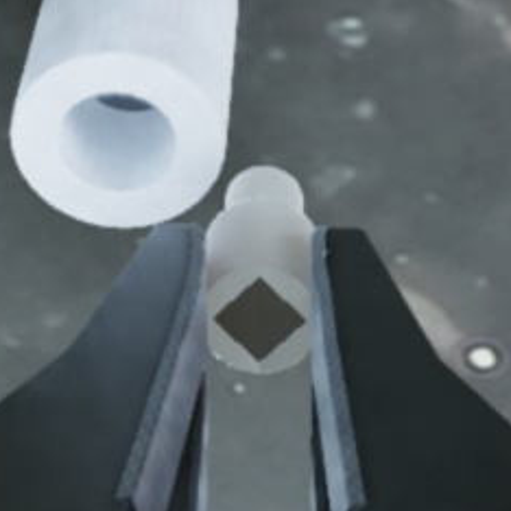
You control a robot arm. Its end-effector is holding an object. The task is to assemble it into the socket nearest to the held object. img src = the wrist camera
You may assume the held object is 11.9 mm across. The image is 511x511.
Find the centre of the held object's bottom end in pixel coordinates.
(264, 199)
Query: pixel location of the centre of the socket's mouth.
(117, 142)
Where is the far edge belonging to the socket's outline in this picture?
(112, 190)
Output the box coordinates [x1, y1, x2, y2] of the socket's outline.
[57, 92, 177, 191]
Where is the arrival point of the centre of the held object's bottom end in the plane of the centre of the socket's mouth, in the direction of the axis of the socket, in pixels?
(265, 178)
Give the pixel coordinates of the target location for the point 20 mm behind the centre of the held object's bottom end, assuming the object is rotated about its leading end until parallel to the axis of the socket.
(257, 328)
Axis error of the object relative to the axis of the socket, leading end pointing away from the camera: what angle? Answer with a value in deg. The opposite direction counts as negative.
12
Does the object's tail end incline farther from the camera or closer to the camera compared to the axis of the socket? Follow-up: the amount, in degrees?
closer, 12 degrees
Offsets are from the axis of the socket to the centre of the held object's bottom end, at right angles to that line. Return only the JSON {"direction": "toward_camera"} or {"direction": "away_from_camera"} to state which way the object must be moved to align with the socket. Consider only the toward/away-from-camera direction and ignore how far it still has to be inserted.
{"direction": "toward_camera"}
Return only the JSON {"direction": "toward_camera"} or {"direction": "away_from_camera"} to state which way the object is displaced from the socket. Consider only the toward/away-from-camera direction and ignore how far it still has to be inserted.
{"direction": "away_from_camera"}
